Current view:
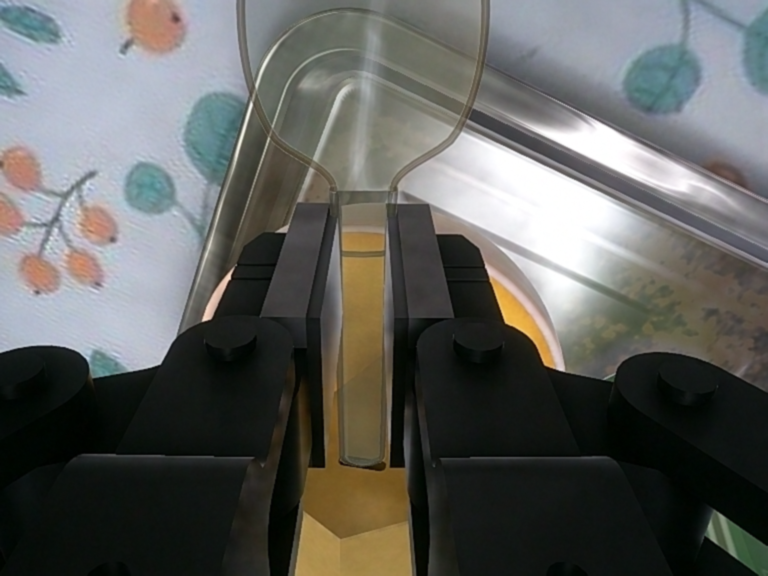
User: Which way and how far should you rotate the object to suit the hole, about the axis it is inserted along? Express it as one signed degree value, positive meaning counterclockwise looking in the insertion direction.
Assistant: -13°

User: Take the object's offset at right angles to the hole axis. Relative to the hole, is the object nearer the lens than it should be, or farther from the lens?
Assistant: Nearer

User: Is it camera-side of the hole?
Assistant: Yes.

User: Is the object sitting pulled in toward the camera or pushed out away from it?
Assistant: Pulled in toward the camera, 6.9 mm.

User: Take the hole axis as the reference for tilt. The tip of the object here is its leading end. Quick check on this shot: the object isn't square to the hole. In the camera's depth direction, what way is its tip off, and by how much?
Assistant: Away from the camera, 18°
